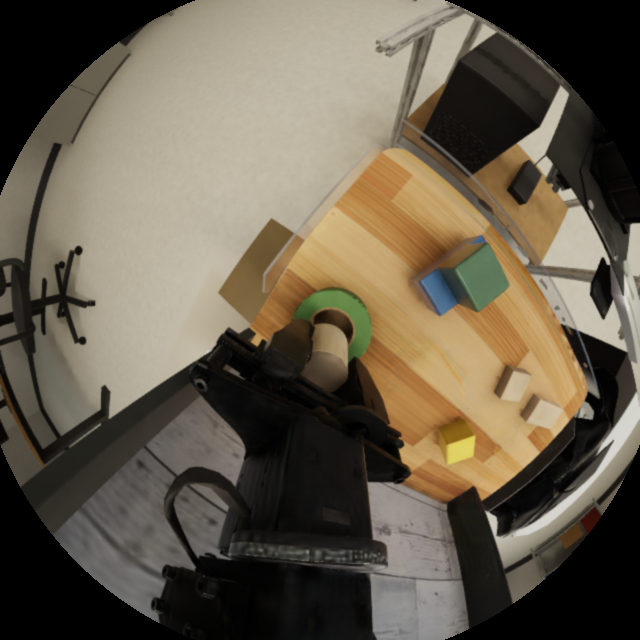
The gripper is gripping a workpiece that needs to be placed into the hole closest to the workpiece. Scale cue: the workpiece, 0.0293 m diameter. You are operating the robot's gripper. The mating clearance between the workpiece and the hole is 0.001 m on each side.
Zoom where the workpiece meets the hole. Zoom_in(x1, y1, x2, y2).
zoom_in(260, 280, 380, 400)
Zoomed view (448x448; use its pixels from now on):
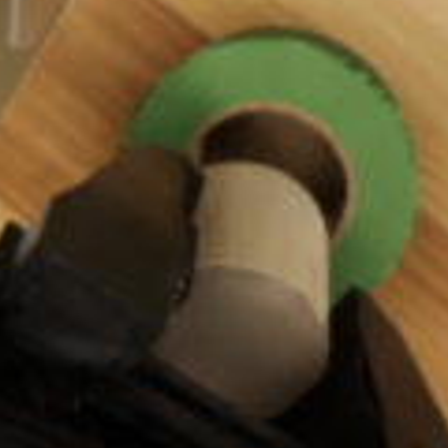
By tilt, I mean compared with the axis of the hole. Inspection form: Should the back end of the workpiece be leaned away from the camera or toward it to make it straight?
The back end should be leaned 11° toward the camera.
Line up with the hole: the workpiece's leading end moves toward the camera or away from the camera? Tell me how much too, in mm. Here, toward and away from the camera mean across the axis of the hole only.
Toward, 4 mm
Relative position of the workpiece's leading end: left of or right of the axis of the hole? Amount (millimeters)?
Left, 1 mm
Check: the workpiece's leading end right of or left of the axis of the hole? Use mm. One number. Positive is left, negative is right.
+1
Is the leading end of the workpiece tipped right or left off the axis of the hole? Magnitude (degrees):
Left, 7 deg
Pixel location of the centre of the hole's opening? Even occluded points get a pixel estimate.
[264, 191]
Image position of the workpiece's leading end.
[240, 238]
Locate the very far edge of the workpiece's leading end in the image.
[212, 302]
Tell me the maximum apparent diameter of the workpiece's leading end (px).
171 px
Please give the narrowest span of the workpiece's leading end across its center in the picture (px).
145 px
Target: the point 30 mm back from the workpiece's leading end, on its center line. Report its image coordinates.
[225, 349]
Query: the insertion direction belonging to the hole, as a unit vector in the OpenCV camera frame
[0.15, -0.23, 0.96]
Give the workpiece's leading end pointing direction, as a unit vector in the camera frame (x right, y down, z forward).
[0.08, -0.44, 0.90]
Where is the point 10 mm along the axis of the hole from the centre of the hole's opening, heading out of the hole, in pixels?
[258, 206]
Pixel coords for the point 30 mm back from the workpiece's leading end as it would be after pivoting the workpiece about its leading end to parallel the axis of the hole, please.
[212, 307]
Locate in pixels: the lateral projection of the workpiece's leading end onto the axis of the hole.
[253, 219]
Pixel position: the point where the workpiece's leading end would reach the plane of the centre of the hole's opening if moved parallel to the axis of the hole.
[252, 207]
